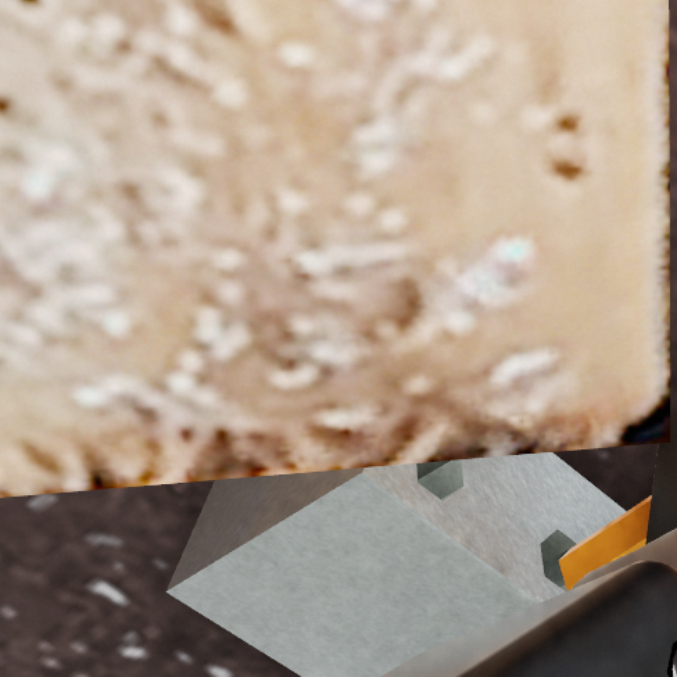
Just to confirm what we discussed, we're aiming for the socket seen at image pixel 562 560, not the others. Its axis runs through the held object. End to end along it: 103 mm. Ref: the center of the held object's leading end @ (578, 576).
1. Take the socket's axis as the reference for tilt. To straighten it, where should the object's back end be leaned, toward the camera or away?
It should be leaned toward the camera.
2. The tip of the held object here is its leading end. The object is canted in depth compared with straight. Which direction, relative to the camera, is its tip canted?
Toward the camera
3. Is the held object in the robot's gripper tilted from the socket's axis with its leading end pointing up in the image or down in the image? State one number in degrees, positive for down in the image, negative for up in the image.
7
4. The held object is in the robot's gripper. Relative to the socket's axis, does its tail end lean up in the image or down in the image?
up
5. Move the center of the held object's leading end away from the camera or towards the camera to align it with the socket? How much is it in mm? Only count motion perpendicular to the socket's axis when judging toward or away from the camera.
away, 11 mm
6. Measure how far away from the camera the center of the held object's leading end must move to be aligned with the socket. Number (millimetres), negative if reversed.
11
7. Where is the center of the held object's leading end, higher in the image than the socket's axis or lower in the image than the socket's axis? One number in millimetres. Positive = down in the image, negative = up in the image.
3
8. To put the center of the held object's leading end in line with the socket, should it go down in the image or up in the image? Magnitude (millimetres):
up, 3 mm
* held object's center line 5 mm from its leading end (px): (606, 558)
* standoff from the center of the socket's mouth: 12 mm
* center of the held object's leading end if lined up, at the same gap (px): (617, 533)
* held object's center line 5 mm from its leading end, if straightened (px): (604, 564)
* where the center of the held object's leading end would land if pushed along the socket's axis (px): (520, 603)
